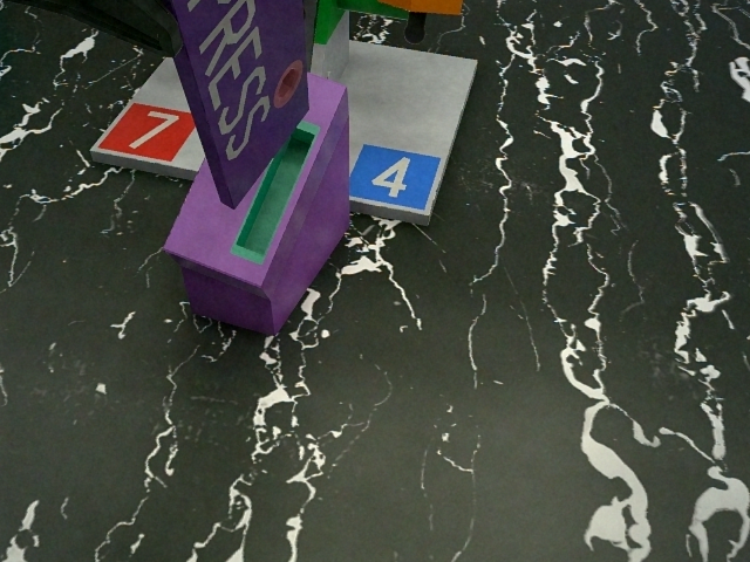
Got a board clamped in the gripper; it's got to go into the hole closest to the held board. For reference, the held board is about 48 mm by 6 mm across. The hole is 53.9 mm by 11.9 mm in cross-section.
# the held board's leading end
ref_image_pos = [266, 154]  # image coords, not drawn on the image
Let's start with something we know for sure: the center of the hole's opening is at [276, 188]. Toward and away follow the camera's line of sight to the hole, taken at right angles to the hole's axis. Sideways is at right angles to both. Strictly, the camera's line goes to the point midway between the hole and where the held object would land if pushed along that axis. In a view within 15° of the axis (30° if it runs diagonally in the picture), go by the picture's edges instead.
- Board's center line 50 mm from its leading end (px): [251, 72]
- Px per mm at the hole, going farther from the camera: 2.4
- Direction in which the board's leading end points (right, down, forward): [-0.05, 0.33, 0.94]
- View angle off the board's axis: 29°
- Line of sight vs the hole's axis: 19°
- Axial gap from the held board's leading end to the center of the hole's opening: 34 mm
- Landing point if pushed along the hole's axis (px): [277, 184]
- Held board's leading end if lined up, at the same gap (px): [264, 159]
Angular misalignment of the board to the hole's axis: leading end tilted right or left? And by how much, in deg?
Left, 5°
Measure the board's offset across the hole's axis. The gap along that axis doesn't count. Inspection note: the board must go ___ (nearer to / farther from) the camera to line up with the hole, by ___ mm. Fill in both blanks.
Nearer to, 1 mm
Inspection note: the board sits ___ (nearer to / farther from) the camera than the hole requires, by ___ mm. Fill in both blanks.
Farther from, 1 mm
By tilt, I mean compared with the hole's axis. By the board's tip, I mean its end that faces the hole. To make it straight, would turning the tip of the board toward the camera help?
No
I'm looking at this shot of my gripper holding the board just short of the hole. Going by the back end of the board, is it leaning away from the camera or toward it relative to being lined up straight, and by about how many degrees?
Away from the camera, 7°
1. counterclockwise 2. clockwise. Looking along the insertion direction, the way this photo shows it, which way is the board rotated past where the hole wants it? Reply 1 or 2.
2
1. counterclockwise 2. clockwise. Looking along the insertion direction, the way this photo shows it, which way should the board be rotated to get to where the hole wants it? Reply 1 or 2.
1
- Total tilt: 8°
